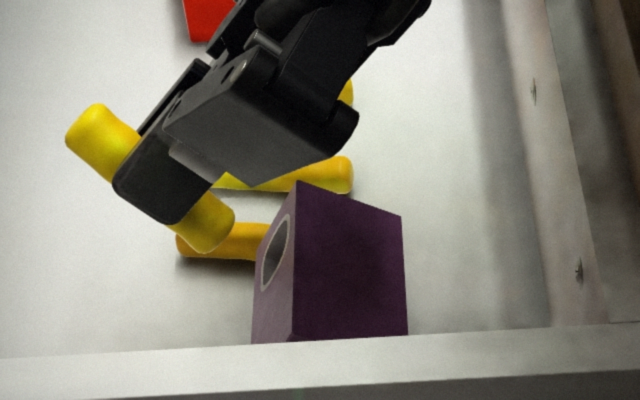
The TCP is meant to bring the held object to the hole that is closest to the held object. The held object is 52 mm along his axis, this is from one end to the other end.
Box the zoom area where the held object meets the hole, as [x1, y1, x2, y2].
[60, 70, 390, 400]
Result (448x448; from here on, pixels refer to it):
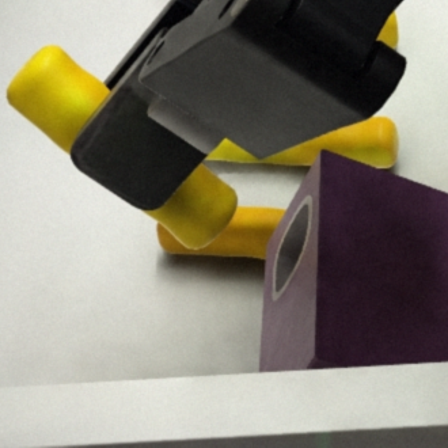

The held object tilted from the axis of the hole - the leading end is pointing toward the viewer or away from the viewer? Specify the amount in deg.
Away, 3°

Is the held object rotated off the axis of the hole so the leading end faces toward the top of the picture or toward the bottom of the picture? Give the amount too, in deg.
Down, 20°

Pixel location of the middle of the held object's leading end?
(221, 227)

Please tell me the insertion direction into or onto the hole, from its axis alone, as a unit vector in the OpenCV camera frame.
[0.91, 0.32, 0.26]

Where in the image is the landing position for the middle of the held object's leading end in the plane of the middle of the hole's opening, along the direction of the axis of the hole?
(286, 249)

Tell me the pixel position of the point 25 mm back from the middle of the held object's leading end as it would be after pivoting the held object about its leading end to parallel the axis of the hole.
(107, 188)

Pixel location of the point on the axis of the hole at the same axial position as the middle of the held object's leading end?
(225, 225)
